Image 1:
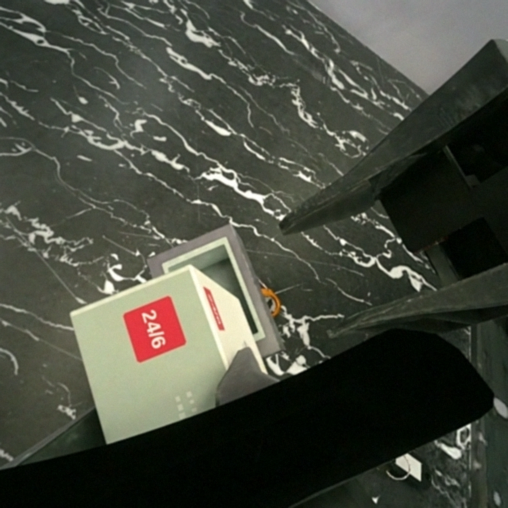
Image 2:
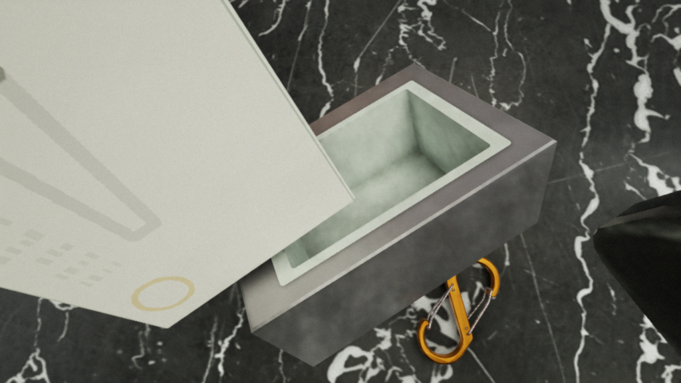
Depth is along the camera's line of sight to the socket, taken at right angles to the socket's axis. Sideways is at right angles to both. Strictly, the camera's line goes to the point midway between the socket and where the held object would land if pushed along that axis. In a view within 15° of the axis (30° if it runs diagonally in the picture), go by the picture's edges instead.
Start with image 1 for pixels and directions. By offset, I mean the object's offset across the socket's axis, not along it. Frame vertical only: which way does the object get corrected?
Toward the top
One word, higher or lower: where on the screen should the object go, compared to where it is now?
higher
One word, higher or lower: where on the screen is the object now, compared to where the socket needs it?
lower
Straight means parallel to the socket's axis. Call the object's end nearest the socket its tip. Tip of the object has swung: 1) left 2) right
1
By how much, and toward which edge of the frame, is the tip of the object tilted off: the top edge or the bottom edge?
3° toward the top edge
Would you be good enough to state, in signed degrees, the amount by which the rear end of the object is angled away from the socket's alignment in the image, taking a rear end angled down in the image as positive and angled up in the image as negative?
+3°
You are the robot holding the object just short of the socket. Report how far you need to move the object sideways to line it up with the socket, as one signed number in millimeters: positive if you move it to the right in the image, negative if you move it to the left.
-10 mm
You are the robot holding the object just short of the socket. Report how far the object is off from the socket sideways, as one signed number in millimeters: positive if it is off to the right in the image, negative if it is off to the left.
+10 mm
